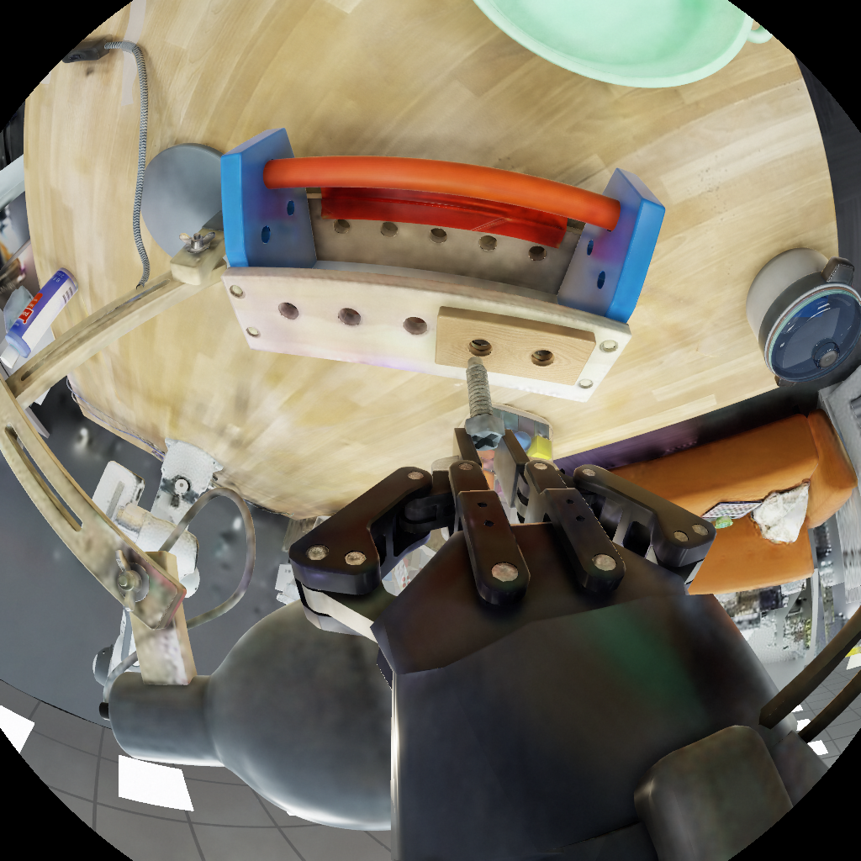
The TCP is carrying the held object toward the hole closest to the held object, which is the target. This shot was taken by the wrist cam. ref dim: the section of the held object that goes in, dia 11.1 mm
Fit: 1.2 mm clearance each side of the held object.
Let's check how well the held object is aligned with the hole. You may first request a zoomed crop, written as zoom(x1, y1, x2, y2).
zoom(420, 320, 540, 440)
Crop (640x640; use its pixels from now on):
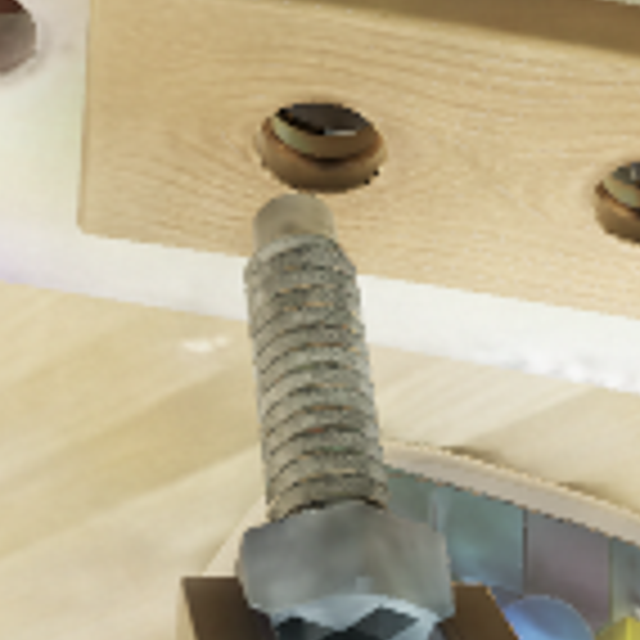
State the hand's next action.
Swing the held object's tail end 10° left, pivoting on its leading end. Move the held object 2.2 mm right. Then push it straight in.
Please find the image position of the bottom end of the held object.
(292, 217)
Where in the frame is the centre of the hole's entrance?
(320, 149)
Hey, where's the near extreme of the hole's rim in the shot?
(324, 104)
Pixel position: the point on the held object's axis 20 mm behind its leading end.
(311, 370)
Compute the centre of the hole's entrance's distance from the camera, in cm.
20.5 cm
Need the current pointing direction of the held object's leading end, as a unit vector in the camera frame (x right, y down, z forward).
[-0.02, -0.85, 0.52]
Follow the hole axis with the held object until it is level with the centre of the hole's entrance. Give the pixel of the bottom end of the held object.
(299, 152)
